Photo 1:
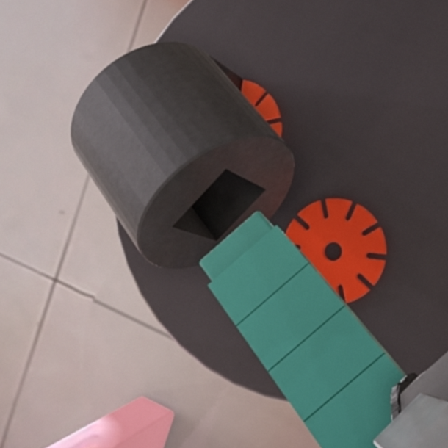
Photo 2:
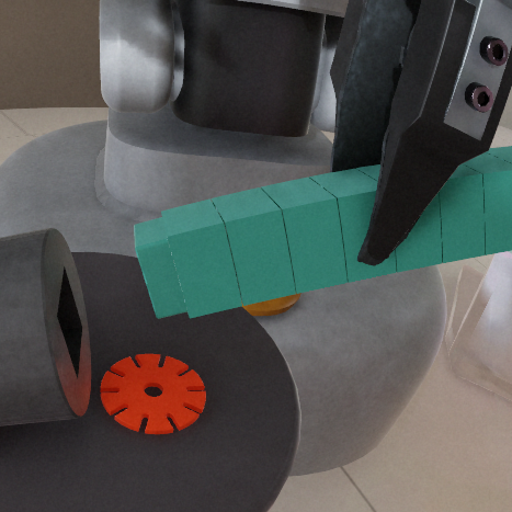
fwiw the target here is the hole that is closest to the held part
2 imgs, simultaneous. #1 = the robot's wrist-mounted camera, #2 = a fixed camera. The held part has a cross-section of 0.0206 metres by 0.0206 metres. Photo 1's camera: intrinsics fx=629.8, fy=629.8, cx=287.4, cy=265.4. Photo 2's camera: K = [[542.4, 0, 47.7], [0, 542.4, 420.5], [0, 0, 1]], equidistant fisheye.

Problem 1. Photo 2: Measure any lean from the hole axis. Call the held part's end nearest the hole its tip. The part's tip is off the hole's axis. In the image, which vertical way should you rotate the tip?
Up
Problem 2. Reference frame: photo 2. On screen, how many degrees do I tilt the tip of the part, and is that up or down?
7°, up
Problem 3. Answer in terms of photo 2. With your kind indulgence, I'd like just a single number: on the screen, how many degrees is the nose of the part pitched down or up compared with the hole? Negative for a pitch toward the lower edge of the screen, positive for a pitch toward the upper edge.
-7°
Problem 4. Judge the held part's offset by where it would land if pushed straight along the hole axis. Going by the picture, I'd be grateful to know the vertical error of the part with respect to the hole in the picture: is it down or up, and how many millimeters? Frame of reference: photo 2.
Up, 10 mm
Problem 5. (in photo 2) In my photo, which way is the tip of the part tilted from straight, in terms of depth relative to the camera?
Away from the camera
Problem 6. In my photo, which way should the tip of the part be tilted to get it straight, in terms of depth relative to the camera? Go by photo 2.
Toward the camera
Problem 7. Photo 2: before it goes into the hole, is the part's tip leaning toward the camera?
no
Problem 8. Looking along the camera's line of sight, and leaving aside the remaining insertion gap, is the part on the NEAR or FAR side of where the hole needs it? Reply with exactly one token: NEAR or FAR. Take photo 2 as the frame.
NEAR
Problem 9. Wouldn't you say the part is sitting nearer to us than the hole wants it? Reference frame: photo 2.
Yes
